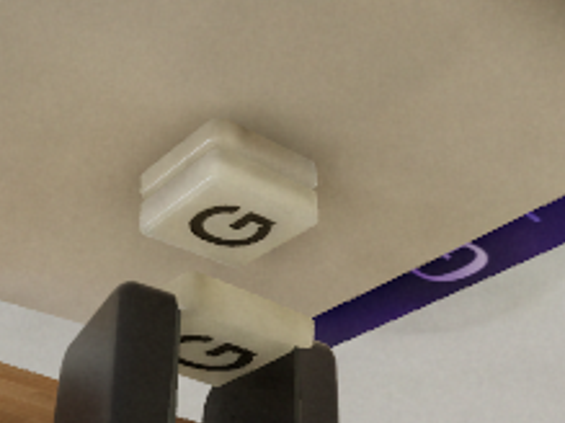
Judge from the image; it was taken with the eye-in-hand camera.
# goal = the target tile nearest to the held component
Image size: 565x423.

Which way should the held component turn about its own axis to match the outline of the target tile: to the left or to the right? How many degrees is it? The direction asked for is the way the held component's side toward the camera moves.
2.5° right

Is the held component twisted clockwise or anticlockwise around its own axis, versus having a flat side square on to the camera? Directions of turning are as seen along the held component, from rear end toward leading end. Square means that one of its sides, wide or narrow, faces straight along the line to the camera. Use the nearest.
Clockwise

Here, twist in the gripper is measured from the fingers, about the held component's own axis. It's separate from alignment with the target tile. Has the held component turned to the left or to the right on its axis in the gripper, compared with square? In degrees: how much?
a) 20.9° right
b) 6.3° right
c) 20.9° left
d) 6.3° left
b

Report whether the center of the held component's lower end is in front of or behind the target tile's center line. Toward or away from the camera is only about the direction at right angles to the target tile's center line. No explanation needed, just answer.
In front

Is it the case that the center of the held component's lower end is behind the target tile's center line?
No

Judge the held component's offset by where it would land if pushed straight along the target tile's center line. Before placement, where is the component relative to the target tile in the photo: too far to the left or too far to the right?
It's too far to the left.

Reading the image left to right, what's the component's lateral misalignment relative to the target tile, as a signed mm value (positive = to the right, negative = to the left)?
-2 mm

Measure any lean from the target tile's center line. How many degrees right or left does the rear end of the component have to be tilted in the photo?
4.9° right.

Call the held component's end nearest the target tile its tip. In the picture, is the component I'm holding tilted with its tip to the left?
No

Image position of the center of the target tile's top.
[228, 228]

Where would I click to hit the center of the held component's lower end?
[211, 318]

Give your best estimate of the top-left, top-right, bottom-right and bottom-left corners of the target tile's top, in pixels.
[134, 234], [216, 175], [324, 223], [238, 272]

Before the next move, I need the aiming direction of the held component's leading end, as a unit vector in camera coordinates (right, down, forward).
[0.11, -0.89, 0.43]

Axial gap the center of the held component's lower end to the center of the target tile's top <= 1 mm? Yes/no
No

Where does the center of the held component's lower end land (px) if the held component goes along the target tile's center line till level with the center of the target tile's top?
[212, 204]

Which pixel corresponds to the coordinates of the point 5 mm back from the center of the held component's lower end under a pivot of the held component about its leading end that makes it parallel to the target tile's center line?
[211, 355]

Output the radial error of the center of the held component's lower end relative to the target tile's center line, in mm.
7
